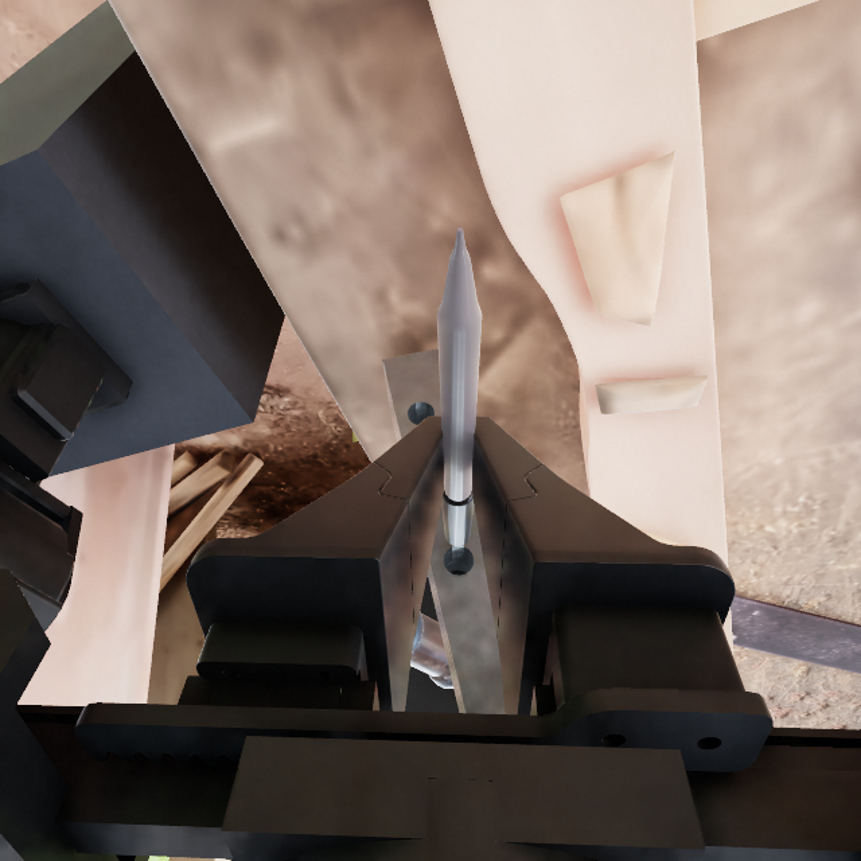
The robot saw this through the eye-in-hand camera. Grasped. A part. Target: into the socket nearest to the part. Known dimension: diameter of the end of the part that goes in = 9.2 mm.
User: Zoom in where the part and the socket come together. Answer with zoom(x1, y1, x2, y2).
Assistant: zoom(380, 480, 520, 620)
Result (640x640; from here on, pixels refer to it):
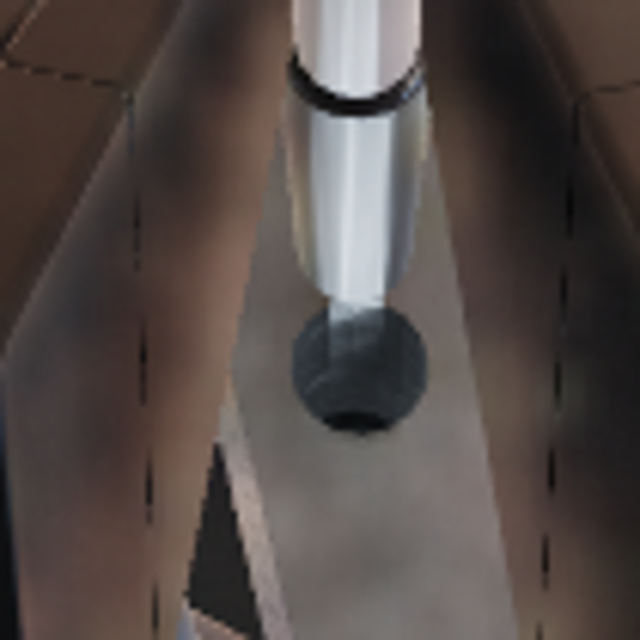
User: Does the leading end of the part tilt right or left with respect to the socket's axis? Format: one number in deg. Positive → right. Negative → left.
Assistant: 1
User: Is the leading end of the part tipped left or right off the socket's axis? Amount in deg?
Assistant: 1 degree right
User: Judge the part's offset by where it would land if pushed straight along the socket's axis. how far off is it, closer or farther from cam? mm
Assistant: farther, 5.7 mm
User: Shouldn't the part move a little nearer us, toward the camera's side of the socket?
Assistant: Yes
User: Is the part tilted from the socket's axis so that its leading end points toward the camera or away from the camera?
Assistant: Away
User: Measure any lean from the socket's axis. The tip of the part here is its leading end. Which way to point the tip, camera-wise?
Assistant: Toward the camera.
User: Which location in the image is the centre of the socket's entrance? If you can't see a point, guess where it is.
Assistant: (359, 366)
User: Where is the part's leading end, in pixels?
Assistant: (354, 253)
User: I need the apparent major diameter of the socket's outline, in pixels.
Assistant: 140
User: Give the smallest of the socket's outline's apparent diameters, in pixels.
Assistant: 133
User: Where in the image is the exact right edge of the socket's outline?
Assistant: (429, 370)
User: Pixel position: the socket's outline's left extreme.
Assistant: (289, 362)
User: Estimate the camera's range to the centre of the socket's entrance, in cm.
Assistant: 23.6 cm
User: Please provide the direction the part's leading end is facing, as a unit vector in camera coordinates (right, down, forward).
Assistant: [0.03, 0.44, 0.90]
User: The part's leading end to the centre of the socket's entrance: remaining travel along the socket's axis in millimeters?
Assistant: 8.3 mm
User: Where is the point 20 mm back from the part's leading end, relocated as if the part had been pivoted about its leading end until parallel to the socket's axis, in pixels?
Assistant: (359, 148)
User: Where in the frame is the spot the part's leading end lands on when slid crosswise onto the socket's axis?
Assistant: (361, 329)
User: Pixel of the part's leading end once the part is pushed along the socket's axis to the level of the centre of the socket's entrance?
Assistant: (353, 291)
